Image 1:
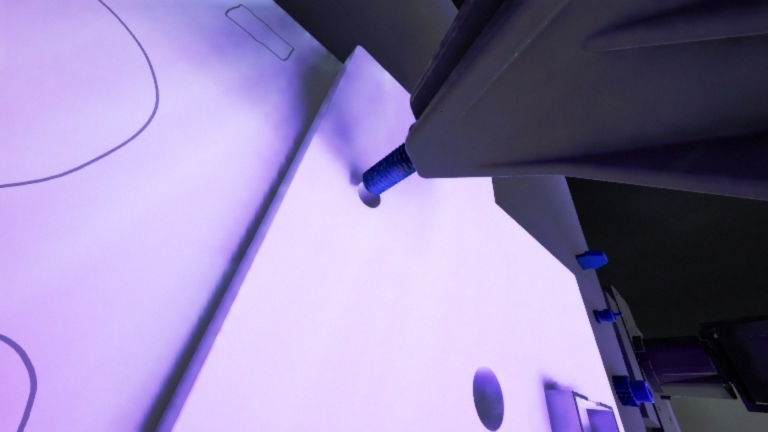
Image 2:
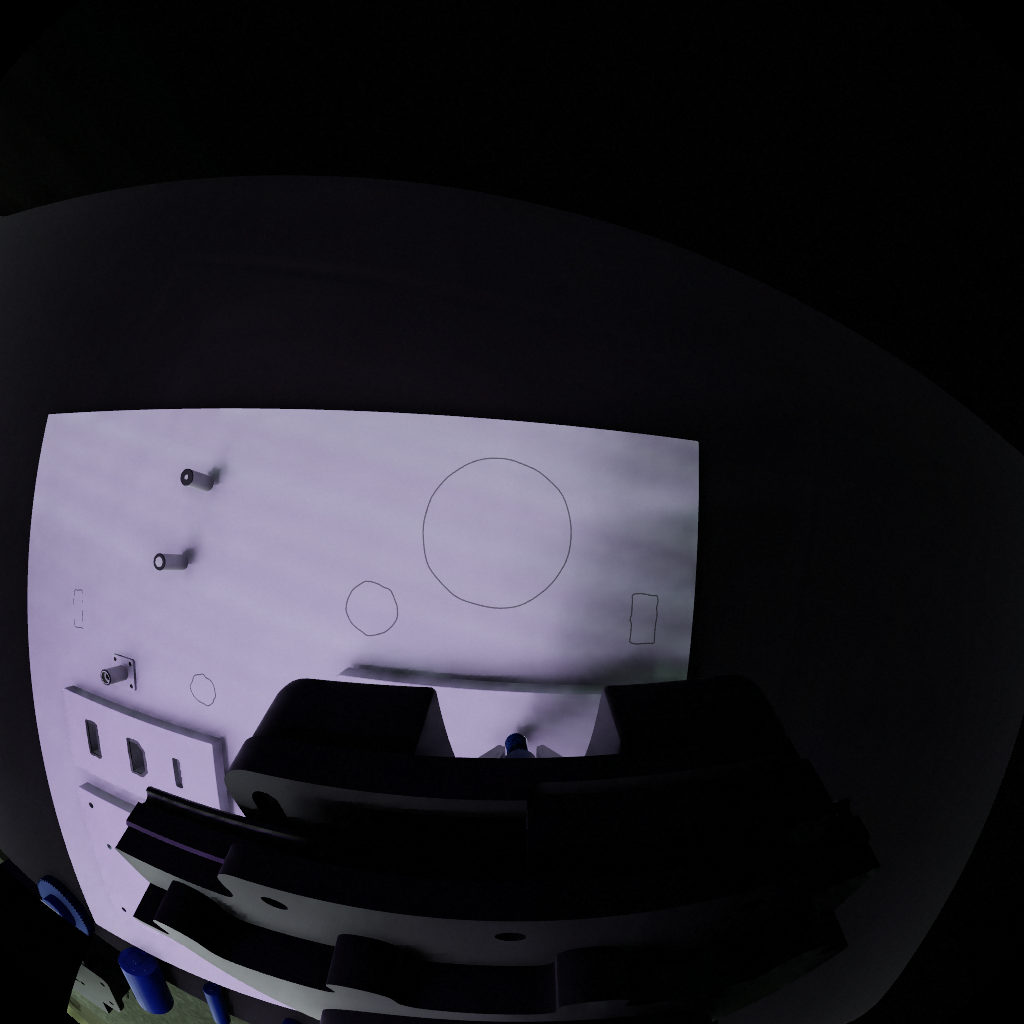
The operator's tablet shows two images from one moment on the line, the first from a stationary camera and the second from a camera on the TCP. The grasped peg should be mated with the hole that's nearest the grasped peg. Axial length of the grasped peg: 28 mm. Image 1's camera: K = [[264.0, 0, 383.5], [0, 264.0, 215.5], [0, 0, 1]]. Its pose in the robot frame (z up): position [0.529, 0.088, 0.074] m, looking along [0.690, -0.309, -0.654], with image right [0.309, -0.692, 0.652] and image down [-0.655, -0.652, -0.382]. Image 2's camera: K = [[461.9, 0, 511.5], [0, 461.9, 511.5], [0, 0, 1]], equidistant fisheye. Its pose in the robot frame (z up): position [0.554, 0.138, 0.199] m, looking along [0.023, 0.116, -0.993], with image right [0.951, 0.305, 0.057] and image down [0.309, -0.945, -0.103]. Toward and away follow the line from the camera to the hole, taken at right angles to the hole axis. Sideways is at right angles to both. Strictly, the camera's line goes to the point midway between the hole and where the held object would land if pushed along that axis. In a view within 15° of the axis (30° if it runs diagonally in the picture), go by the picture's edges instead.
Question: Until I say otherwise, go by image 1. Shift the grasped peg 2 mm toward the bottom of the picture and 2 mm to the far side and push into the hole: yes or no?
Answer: Yes. It's already straight, so go ahead.
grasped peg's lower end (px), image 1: (371, 183)
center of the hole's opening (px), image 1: (369, 194)
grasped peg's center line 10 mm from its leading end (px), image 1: (395, 166)
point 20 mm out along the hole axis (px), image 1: (416, 161)
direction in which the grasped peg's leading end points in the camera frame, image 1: [-0.68, 0.37, 0.63]
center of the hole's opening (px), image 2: (516, 743)
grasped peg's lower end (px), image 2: (515, 741)
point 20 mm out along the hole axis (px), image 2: (520, 764)
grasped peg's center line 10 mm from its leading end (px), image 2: (517, 752)
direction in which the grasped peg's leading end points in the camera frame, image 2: [-0.07, 0.07, 1.00]
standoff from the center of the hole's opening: 5 mm
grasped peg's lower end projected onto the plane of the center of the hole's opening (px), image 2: (514, 736)
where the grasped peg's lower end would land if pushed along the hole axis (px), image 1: (361, 191)
